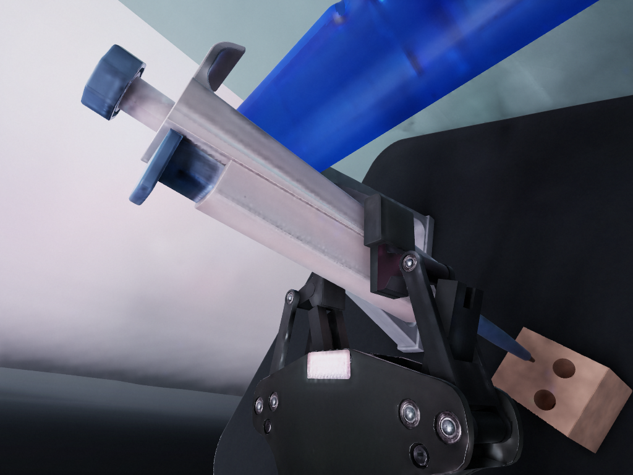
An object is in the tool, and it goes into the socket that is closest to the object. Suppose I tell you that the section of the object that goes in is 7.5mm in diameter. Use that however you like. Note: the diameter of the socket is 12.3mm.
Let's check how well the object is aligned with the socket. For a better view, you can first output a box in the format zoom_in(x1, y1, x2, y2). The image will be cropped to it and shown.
zoom_in(500, 350, 600, 450)
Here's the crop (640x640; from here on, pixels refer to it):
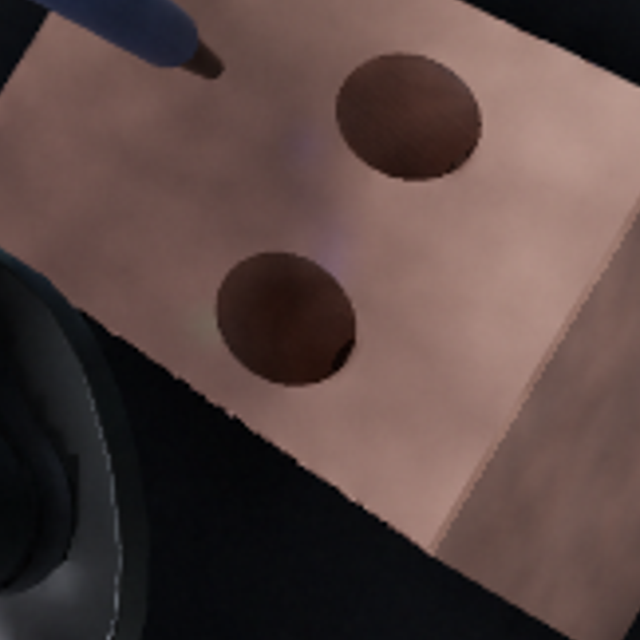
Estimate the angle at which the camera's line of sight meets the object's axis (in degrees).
26
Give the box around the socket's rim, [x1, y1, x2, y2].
[335, 53, 481, 180]
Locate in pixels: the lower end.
(208, 65)
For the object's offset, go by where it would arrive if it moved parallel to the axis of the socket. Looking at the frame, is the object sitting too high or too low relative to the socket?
Too low
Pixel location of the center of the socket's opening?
(407, 116)
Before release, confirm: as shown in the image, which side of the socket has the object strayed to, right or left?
Left
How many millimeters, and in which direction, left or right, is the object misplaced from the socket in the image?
8 mm, left
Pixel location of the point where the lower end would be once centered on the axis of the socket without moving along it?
(278, 10)
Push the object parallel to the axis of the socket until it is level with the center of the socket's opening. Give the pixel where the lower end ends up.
(341, 167)
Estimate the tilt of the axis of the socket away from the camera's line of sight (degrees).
24
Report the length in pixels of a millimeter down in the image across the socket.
11.1
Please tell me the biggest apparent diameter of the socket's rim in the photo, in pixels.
148
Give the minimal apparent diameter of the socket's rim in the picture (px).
124
